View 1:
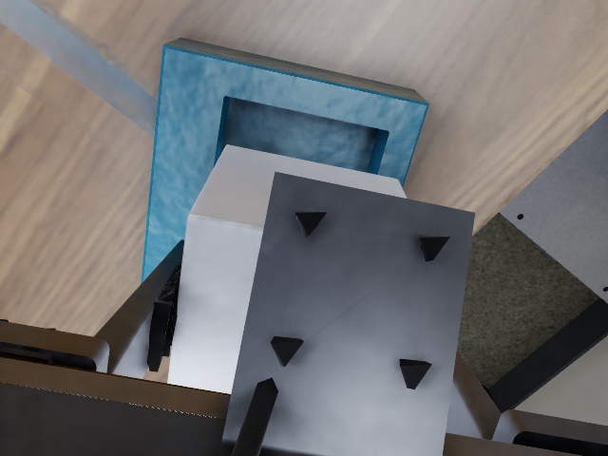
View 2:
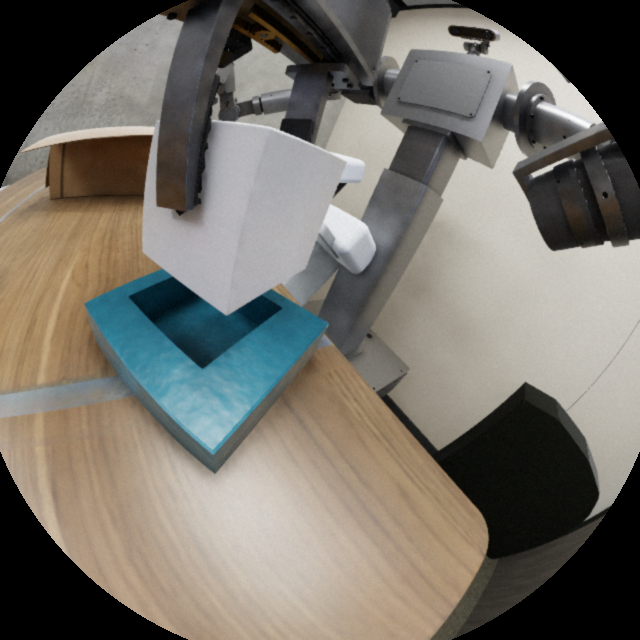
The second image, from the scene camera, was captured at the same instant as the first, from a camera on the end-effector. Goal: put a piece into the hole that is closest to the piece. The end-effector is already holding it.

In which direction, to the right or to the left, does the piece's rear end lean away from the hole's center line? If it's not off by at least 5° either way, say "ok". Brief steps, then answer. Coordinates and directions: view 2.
Leading end at (225, 259)
50 mm back along its center line: (247, 163)
If it were straight, that would be at (248, 164)
The difference has a component of 0.9 px to the left
At about 2.19 px/mm, that's 0.9 / 2.19 = 0.4 mm
Its rear end leans asin(0.4 / 50) = 0° that way
Final answer: ok
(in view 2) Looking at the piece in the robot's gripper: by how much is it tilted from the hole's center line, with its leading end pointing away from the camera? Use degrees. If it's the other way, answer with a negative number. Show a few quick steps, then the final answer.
If it were straight, the piece would be seen about 63° from end-on
It's seen about 63° from end-on
Its rear end leans 63 - 63 = 0°
Final answer: 0
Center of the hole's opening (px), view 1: (291, 191)
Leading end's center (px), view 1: (296, 238)
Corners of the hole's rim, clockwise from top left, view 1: (223, 95), (390, 131), (348, 273), (202, 245)
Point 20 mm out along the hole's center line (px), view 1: (290, 208)
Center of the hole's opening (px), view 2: (205, 301)
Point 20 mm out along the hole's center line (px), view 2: (208, 272)
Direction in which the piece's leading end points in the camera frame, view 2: [-0.34, 0.75, 0.57]
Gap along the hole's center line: 30.6 mm
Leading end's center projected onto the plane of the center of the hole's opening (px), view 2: (219, 305)
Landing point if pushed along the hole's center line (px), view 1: (297, 208)
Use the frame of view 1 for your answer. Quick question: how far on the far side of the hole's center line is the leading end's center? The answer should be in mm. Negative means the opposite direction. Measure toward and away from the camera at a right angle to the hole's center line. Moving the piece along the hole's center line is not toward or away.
8.2
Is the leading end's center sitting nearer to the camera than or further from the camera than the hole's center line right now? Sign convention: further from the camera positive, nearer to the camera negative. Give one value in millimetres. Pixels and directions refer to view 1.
8.2
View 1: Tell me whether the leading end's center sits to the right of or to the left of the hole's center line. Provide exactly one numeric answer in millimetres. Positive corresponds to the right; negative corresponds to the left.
3.0
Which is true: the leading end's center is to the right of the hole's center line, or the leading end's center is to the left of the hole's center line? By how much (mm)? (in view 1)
Right, 3.0 mm
